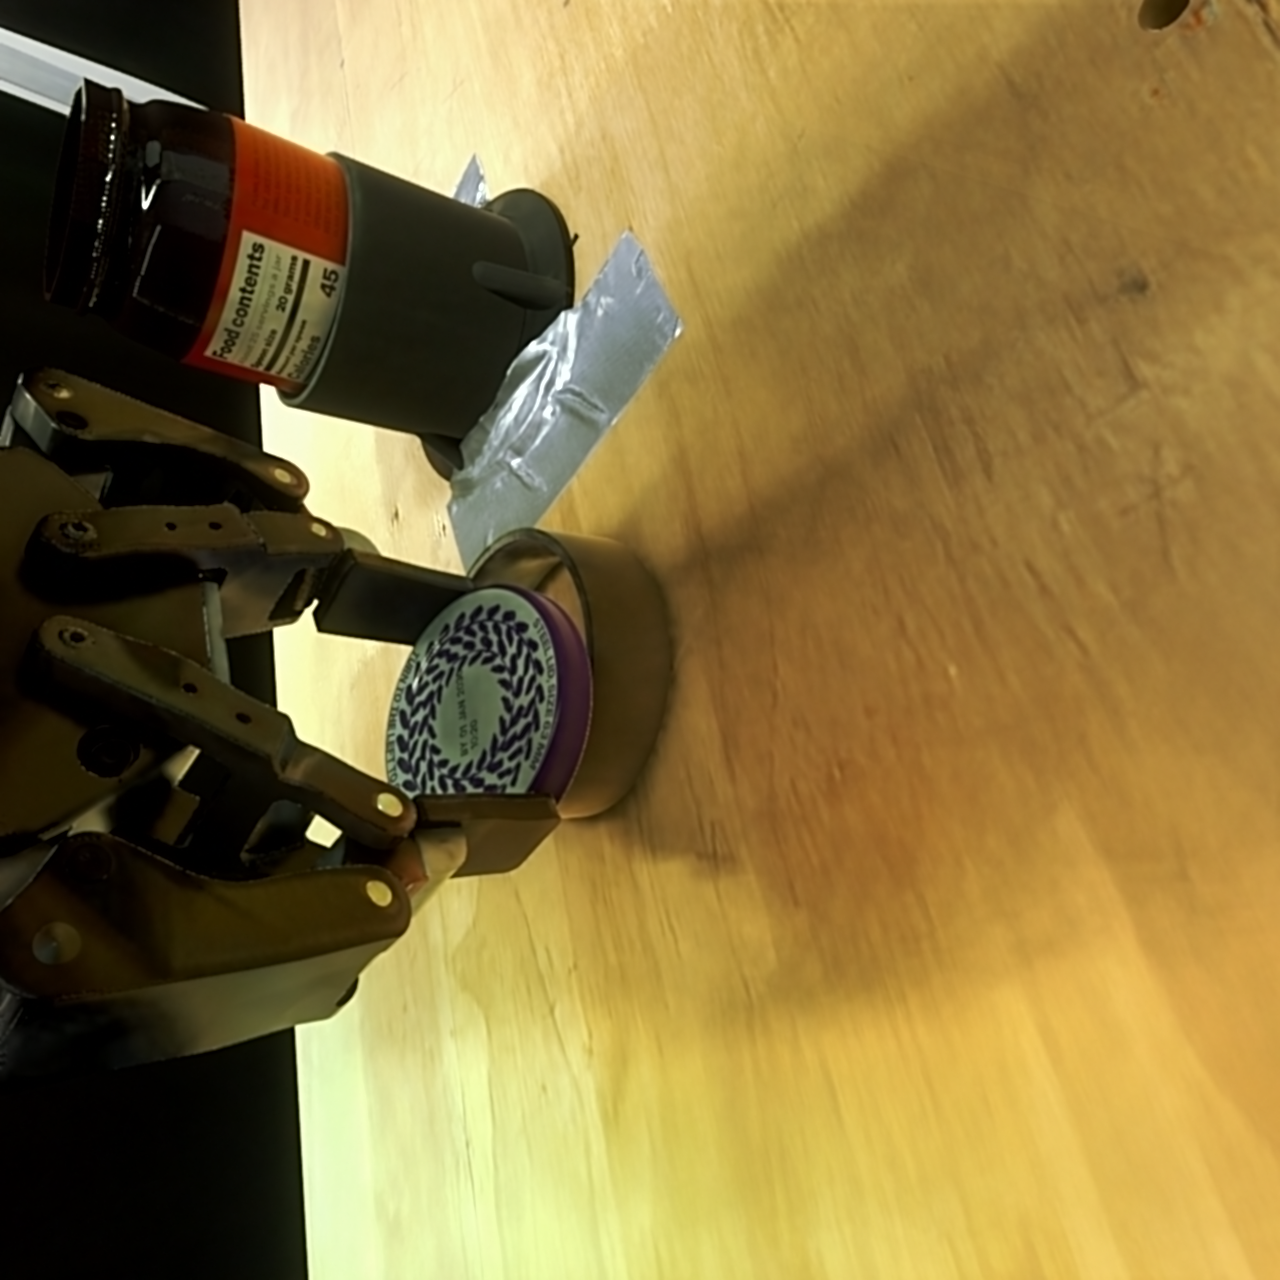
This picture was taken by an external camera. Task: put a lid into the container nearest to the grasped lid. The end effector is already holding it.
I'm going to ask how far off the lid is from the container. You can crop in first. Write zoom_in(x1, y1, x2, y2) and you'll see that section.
zoom_in(320, 370, 960, 1010)
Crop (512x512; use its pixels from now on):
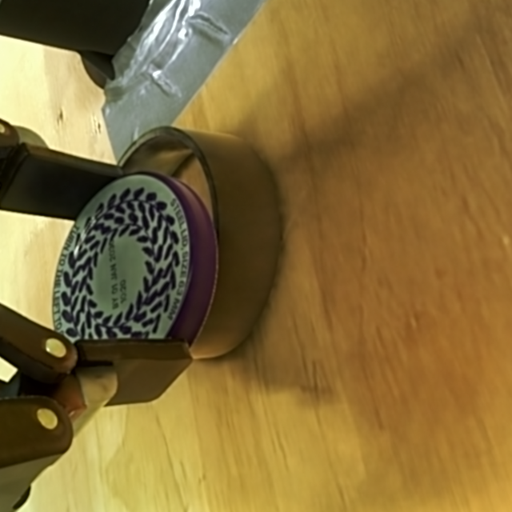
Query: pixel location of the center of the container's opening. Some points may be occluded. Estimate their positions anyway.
(149, 243)
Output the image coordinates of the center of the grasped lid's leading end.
(139, 280)
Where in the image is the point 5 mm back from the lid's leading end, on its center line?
(126, 277)
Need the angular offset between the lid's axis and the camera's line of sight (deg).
51°
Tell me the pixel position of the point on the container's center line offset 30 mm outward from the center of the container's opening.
(70, 237)
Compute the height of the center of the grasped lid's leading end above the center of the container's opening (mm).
18.3 mm
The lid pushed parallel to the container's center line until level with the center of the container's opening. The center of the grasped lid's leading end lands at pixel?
(188, 282)
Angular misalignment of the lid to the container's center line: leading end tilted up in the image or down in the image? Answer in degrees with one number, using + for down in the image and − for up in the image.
9
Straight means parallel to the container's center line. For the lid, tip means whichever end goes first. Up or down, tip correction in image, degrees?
Up 9°
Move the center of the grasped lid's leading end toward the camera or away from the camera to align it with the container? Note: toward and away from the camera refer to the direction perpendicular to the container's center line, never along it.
away
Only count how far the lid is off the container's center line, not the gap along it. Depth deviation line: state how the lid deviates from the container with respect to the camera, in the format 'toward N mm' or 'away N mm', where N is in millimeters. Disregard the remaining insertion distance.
toward 25.8 mm
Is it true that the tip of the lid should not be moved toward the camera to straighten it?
No
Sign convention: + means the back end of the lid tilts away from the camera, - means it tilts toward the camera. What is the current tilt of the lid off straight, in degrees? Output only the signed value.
-9
